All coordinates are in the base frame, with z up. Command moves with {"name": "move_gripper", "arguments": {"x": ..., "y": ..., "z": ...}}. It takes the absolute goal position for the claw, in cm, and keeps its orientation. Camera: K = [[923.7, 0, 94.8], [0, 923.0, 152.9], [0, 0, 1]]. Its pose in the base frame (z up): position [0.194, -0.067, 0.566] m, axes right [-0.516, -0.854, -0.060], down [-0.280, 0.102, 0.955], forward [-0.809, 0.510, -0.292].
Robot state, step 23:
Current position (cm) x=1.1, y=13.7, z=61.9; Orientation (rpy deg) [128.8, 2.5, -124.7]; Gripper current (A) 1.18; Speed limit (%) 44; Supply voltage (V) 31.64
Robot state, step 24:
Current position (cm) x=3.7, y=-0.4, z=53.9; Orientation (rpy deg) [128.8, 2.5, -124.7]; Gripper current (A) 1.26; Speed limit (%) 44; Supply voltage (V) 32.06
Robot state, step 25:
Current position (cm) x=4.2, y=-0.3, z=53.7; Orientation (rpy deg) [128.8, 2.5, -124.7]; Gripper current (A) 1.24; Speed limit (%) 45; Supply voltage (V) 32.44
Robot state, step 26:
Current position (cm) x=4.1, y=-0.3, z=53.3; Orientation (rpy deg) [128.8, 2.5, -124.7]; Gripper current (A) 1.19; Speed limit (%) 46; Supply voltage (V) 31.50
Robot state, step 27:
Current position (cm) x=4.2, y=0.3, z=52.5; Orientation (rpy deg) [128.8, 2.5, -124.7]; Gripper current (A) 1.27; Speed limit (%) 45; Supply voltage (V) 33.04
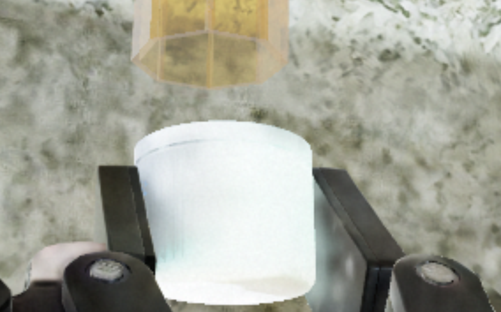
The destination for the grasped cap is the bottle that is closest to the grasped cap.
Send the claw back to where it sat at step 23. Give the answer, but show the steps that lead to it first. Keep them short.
Now at x=4.2, y=0.3, z=52.5
Move by x=-3.1, y=13.4, z=9.4
x: 4.2 - 3.1 = 1.1
y: 0.3 + 13.4 = 13.7
z: 52.5 + 9.4 = 61.9
So: {"name": "move_gripper", "arguments": {"x": 1.1, "y": 13.7, "z": 61.9}}
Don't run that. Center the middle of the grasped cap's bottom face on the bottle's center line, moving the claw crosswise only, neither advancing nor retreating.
{"name": "move_gripper", "arguments": {"x": 5.4, "y": 0.0, "z": 52.5}}
